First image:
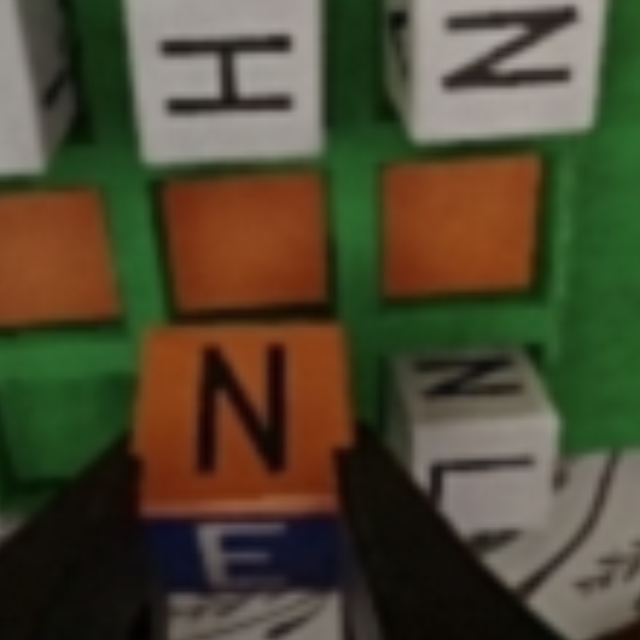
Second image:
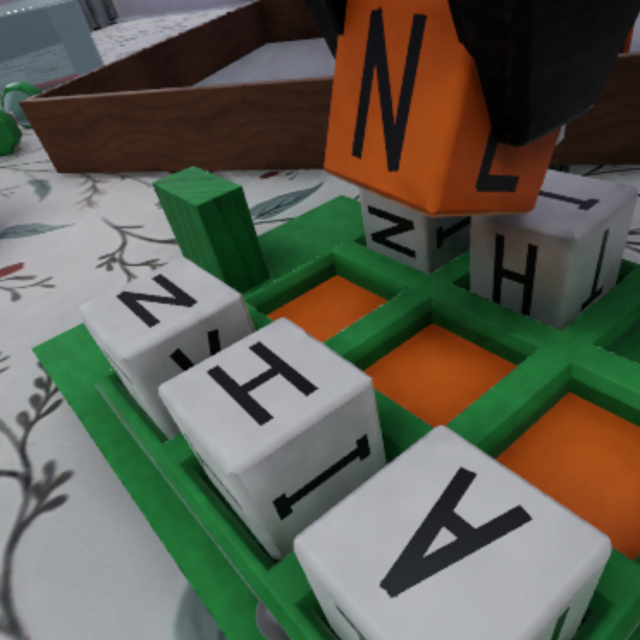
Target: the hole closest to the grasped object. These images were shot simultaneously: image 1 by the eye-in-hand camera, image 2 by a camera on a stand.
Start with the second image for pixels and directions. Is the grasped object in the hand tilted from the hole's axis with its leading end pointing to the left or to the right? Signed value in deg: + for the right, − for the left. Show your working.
Leading end at (427, 194)
10 mm back along its center line: (447, 104)
If it were straight, that would be at (423, 106)
The difference has a component of 24.9 px to the right
At about 8.85 px/mm, that's 24.9 / 8.85 = 2.8 mm
Its tail end leans asin(2.8 / 10) = 16° that way, so its leading end points to the left
Answer: -16
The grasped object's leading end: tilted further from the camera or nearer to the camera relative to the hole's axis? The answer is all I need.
nearer
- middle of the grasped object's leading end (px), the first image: (248, 374)
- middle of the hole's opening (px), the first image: (247, 257)
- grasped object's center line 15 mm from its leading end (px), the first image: (247, 505)
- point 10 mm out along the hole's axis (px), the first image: (247, 295)
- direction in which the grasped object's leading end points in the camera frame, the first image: [0.00, -0.74, 0.67]
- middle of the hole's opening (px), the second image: (434, 353)
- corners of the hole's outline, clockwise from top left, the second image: (335, 360), (431, 297), (538, 347), (438, 428)
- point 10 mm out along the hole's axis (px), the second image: (431, 302)
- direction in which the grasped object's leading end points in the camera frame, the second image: [-0.17, 0.81, 0.56]
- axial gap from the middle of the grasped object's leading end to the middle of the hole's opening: 26.3 mm
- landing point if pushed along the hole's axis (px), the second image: (435, 353)
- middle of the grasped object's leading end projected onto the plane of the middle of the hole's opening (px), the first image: (246, 258)
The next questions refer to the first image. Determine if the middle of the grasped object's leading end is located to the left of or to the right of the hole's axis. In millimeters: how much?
0.0 mm
